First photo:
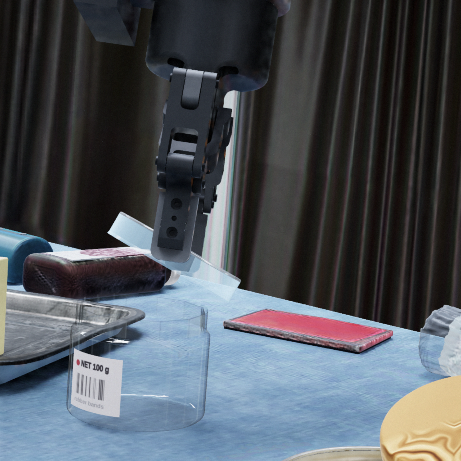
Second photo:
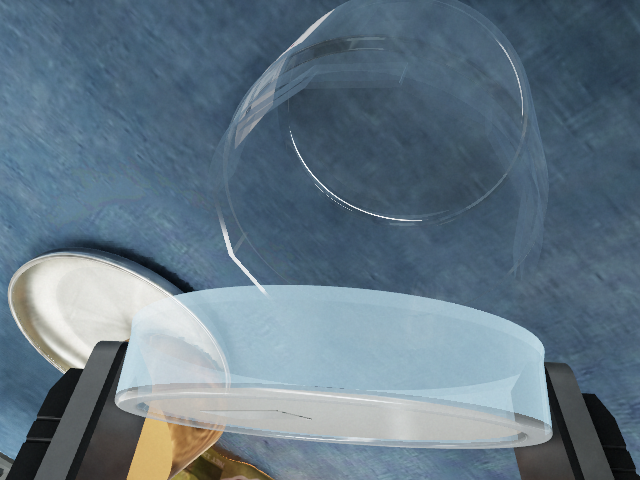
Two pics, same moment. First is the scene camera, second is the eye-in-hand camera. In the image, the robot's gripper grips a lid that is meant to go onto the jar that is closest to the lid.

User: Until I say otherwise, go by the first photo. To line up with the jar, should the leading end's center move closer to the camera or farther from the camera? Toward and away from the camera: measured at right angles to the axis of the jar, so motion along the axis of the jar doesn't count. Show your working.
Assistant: The first photo: leading end at [168, 267], jar at [142, 307]
The second photo: leading end at [333, 355], jar at [360, 236]
Let g be the gap along the axis, d the offset away from the first photo's camera, and s the offset to the right in the first photo
s ≈ 13.8 mm
In the first photo it looks 24.5 mm out along the axis: 0.98 g + 0.19 d = 24.5
In the second photo it looks 2.6 mm across the axis (right is positive): 0.96 d + 0.27 s = 2.6
Solving: g = 25.2 mm, d = -1.2 mm
Final answer: Farther

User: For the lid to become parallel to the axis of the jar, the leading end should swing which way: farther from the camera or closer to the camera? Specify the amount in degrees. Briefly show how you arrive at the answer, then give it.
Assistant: If it were straight, the lid would be seen about 81° from end-on
It's seen about 89° from end-on
Its rear end leans 89 - 81 = 8° farther from the camera, so its leading end points closer to the camera
Final answer: 8° farther

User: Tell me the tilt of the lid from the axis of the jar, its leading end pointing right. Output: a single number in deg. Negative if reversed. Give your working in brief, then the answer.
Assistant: Leading end at [168, 267]
10 mm back along its center line: [176, 253]
If it were straight, that would be at [169, 251]
The difference has a component of 7.4 px right
At about 1.68 px/mm, that's 7.4 / 1.68 = 4.4 mm
Its rear end leans asin(4.4 / 10) = 26° that way, so its leading end points left
Final answer: -26
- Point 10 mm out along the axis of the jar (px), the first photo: [143, 291]
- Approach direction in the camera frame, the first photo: [-0.07, 0.99, 0.13]
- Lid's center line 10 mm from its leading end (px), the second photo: [330, 403]
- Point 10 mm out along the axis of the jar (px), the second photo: [351, 262]
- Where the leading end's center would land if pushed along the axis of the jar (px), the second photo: [356, 278]
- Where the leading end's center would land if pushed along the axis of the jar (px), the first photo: [165, 309]

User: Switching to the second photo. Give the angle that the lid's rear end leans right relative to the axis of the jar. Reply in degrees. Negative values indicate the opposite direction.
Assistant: 14

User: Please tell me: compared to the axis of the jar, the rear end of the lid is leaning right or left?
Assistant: Right
